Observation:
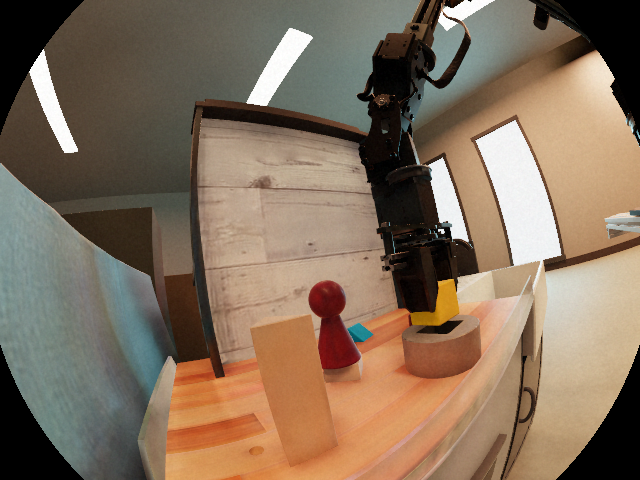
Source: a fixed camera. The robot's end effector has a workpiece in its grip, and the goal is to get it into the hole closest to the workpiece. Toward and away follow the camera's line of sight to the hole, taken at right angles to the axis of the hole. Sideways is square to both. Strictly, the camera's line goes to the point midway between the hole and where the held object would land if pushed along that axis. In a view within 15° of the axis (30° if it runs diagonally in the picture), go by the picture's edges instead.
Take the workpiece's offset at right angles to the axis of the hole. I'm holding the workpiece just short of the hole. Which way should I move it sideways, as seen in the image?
Right.
